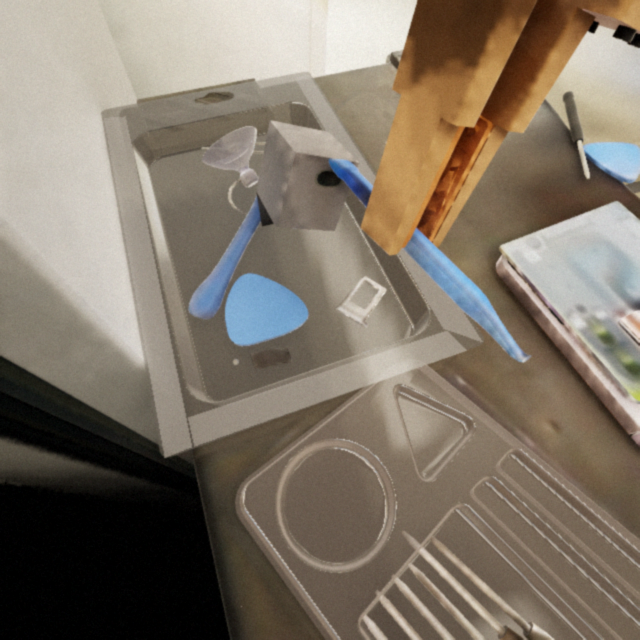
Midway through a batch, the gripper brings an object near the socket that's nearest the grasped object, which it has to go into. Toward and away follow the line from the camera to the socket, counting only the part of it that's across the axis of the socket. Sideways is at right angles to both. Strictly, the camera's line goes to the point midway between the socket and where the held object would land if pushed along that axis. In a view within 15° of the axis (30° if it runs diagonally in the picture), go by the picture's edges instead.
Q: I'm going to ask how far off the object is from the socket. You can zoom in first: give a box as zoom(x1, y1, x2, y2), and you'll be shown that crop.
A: zoom(280, 110, 400, 230)
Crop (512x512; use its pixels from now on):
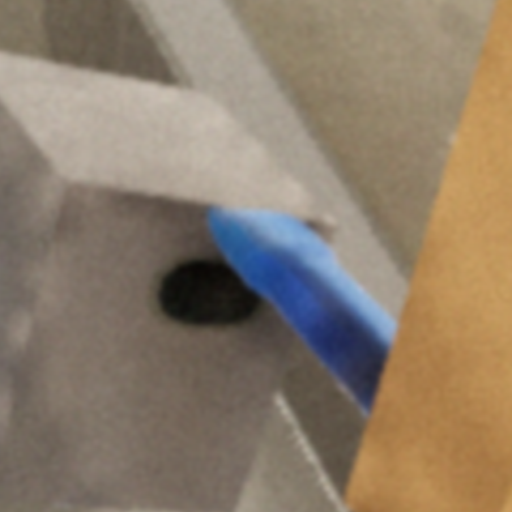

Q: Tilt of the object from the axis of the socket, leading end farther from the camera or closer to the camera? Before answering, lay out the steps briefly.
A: Leading end at (241, 214)
10 mm back along its center line: (309, 284)
If it were straight, that would be at (292, 270)
The difference has a component of 24.4 px farther from the camera
At about 10.83 px/mm, that's 24.4 / 10.83 = 2.3 mm
Its tail end leans asin(2.3 / 10) = 13° that way, so its leading end points closer to the camera
Answer: closer

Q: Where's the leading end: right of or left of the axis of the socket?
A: right

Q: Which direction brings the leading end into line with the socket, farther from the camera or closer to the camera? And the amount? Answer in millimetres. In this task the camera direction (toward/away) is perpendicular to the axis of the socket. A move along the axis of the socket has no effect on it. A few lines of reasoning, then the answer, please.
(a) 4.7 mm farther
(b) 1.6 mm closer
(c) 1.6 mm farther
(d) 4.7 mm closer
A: Leading end at (241, 214), socket at (211, 294)
Gap along the axis ≈ 2.1 mm
Pushed straight in, it lands at (231, 203)
Its miss has a component of 49.3 px closer to the camera
Scale that way ≈ 10.48 px/mm
Offset = 49.3 / 10.48 = 4.7 mm
Answer: a

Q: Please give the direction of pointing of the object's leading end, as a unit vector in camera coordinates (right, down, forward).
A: [-0.51, -0.73, 0.46]

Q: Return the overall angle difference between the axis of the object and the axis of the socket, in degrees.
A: 13
